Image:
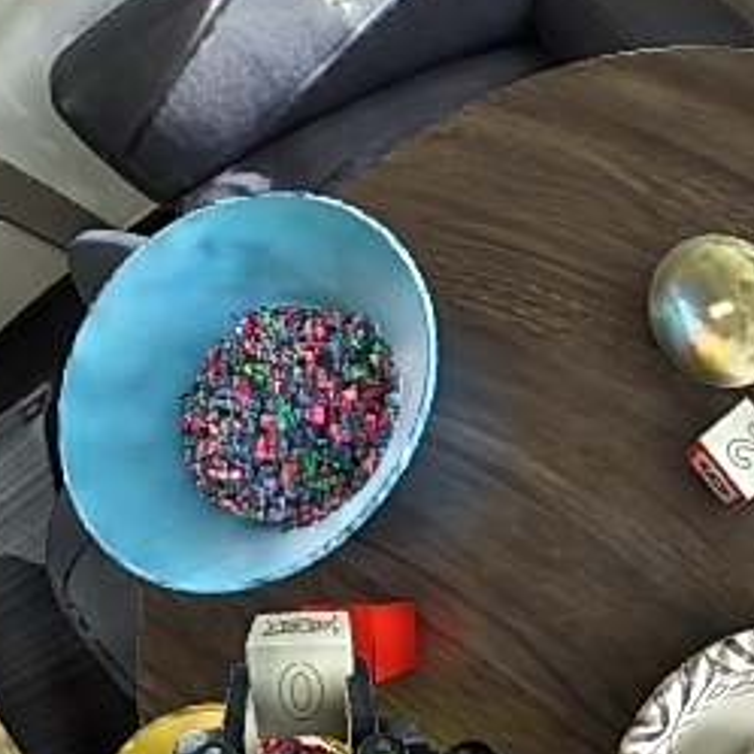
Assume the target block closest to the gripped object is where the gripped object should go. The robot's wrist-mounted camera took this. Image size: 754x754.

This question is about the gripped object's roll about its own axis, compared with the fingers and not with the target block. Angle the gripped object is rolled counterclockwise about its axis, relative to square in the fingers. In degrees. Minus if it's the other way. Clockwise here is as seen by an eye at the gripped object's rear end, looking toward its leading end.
-1

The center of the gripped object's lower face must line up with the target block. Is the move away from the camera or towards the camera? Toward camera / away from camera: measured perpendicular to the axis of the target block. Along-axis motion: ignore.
Towards

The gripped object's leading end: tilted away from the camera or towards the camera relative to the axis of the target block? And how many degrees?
19° away

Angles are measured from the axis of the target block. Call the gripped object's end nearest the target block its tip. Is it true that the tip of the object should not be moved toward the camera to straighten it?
No

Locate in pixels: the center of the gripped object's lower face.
(303, 655)

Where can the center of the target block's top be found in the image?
(336, 644)

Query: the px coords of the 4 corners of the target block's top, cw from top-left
(299, 605), (372, 603), (375, 684), (302, 683)

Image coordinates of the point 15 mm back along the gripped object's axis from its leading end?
(302, 672)

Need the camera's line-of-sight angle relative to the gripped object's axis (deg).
21

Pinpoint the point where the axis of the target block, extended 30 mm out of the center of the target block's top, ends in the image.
(301, 651)

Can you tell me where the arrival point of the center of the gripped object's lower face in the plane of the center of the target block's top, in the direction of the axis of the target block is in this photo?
(332, 649)
